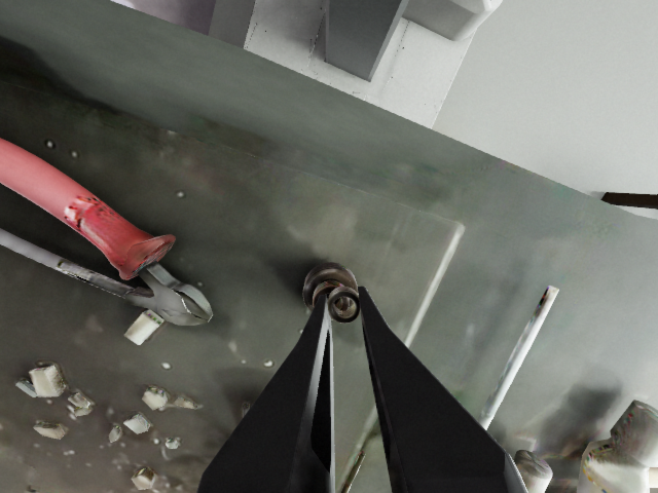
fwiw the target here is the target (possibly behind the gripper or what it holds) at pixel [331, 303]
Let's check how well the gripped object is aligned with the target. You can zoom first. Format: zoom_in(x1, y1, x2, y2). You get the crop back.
zoom_in(280, 240, 390, 350)
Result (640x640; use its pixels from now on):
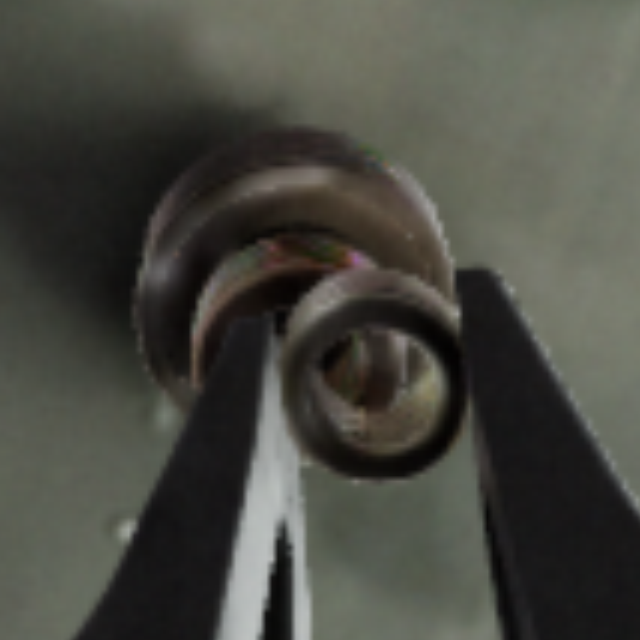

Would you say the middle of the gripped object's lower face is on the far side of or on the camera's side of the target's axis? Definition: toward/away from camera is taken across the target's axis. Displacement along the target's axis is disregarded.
Camera's side

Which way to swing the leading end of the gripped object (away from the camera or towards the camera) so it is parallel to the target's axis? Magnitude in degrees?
Towards, 9°

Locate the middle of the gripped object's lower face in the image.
(374, 355)

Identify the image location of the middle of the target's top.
(300, 368)

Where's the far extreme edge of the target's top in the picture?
(310, 464)

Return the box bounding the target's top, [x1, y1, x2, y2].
[191, 269, 407, 463]

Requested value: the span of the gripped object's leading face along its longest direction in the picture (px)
188 px

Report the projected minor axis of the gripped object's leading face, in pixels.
178 px

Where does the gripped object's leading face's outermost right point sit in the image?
(468, 348)

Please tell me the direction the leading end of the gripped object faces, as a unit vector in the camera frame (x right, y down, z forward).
[0.07, -0.11, 0.99]

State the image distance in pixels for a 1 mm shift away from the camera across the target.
10.3

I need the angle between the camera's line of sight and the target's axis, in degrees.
28°

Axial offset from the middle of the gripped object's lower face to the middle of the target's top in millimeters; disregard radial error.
2.2 mm

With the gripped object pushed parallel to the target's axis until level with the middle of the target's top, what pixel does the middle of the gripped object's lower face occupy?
(372, 343)

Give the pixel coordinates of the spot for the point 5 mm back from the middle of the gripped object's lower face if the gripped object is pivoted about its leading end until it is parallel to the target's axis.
(379, 384)
